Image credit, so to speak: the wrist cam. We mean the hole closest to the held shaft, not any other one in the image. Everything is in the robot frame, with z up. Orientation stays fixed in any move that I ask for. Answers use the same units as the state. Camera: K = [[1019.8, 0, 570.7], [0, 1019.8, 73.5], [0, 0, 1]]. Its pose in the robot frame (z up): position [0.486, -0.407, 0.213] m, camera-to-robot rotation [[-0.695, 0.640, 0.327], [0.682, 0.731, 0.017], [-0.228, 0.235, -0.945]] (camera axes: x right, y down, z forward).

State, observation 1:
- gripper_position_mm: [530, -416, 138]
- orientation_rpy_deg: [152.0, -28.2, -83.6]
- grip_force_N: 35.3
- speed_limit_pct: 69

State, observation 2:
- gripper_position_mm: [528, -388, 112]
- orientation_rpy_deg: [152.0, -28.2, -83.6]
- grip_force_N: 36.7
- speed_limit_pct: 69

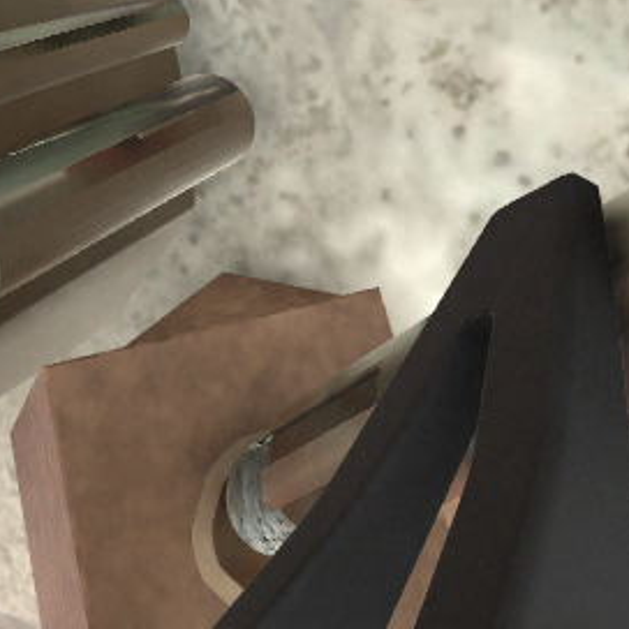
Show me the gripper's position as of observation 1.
[530, -416, 138]

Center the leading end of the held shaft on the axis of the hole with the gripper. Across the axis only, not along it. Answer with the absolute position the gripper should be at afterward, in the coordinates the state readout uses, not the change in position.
[528, -384, 112]

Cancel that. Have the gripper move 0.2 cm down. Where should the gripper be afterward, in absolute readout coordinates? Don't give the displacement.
[528, -388, 110]
